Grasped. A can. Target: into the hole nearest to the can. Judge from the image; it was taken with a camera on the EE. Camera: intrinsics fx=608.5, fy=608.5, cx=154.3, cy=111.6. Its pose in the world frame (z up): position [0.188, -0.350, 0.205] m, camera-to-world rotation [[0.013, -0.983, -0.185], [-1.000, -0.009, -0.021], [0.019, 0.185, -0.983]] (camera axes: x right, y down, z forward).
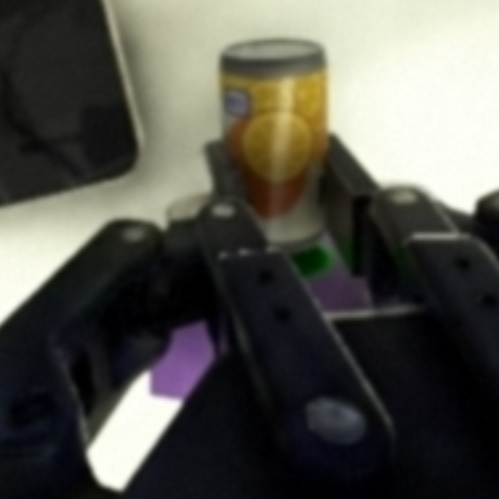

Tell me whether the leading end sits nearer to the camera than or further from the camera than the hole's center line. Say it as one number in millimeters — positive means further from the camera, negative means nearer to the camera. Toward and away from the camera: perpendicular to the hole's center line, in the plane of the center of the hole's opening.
-0.1

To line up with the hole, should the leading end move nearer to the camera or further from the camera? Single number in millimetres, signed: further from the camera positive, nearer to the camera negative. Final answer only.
0.1

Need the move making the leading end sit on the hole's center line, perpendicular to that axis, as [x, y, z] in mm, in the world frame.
[0.0, 0.1, -0.2]

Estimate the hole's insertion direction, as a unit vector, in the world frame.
[-1.00, 0.00, 0.00]

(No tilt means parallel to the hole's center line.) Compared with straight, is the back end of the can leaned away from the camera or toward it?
Toward the camera

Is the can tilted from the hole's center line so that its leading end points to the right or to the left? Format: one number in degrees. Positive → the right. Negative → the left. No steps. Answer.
4

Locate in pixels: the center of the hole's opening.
(274, 252)

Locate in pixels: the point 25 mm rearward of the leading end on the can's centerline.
(274, 144)

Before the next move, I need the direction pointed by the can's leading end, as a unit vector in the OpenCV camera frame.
[0.07, 0.96, 0.28]

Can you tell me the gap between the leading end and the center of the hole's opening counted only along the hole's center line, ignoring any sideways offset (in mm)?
6.6

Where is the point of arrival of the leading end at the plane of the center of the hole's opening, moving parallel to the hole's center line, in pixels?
(274, 252)

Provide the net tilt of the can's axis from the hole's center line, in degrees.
8
